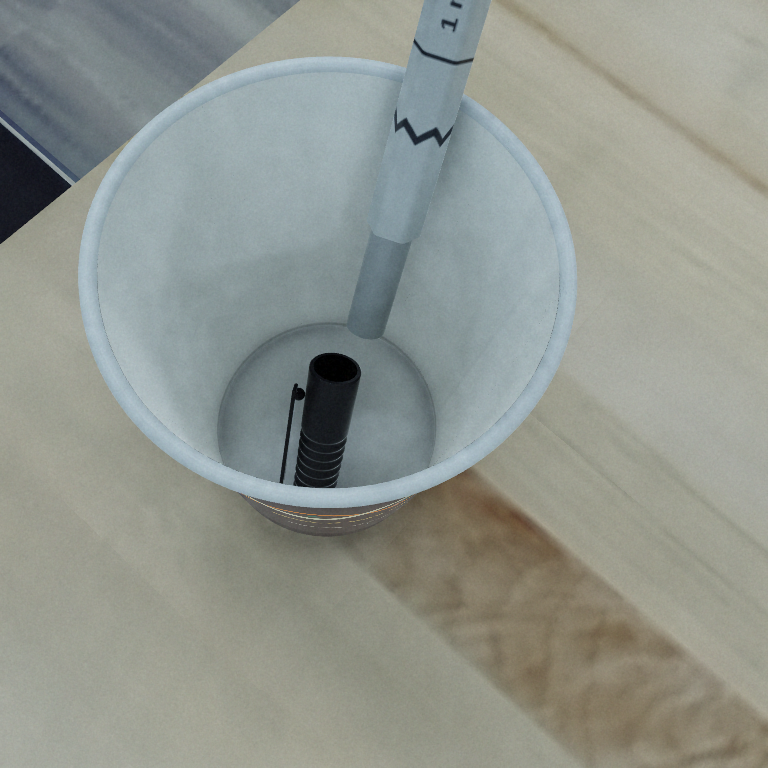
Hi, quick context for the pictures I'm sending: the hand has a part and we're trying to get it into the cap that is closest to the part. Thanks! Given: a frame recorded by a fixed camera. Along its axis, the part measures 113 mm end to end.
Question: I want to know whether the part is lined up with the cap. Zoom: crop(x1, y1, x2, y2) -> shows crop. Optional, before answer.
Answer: crop(180, 160, 440, 420)
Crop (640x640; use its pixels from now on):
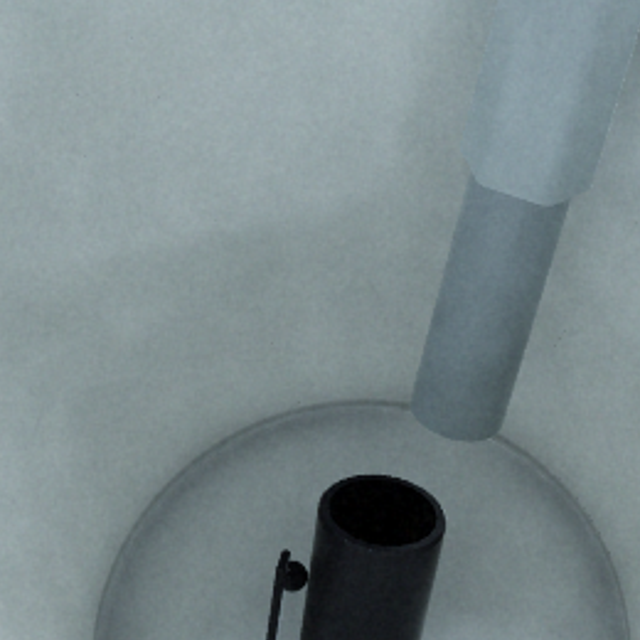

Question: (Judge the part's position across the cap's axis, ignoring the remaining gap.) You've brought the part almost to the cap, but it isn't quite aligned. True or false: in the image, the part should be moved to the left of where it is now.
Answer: True

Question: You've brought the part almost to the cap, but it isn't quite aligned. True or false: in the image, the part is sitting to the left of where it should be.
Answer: False

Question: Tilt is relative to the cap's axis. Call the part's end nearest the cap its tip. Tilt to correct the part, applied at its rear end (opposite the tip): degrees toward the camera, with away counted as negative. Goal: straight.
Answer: -3°

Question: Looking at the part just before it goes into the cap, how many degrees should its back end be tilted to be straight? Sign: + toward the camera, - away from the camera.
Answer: -3°

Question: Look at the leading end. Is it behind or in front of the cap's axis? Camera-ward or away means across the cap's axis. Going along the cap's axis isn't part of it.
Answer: behind

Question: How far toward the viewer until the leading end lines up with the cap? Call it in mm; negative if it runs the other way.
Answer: 2.3

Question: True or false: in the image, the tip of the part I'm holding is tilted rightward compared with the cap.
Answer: False

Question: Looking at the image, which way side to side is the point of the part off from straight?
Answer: Left
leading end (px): (456, 410)
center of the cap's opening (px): (383, 512)
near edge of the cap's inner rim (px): (376, 545)
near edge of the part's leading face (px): (451, 439)
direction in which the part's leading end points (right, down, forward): [-0.23, 0.73, 0.65]
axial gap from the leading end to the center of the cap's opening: 11.4 mm
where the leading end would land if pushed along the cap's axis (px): (437, 507)
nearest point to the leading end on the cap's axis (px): (400, 413)
